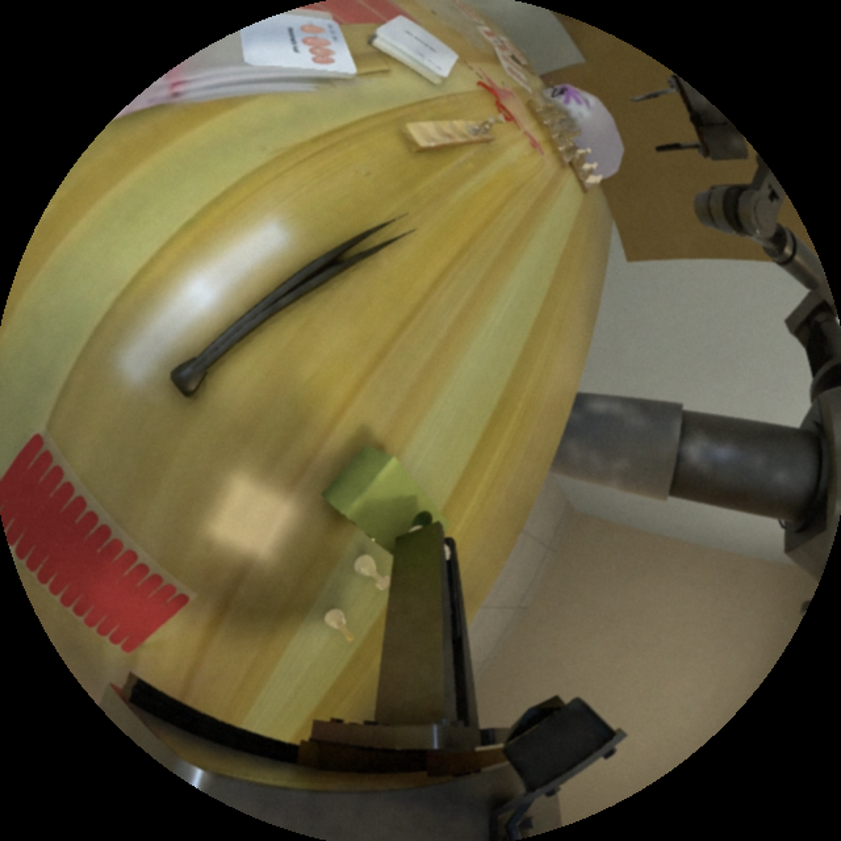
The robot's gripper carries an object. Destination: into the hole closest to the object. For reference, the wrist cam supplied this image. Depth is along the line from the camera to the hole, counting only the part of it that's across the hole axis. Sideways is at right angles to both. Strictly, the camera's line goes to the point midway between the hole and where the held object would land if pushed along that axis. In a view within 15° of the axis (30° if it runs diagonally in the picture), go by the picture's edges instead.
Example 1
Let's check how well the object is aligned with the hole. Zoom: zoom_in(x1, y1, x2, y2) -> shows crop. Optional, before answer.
zoom_in(340, 460, 480, 600)
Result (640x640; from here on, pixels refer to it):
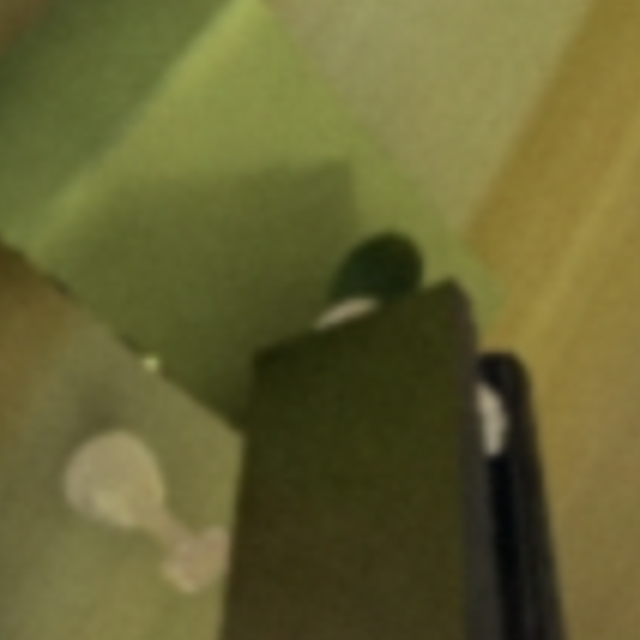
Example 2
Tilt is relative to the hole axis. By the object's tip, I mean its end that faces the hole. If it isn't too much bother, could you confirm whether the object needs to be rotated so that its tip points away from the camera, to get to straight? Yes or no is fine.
No
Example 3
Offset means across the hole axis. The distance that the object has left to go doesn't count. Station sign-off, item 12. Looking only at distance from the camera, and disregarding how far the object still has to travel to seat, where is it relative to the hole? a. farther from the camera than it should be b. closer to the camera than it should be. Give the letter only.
b
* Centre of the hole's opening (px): x=376, y=289
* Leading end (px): x=350, y=350
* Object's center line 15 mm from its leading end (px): x=433, y=402
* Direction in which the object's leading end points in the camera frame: [-0.56, -0.04, 0.83]
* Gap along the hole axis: 3.4 mm
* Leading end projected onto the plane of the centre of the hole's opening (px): x=330, y=338
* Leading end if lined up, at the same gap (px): x=396, y=300
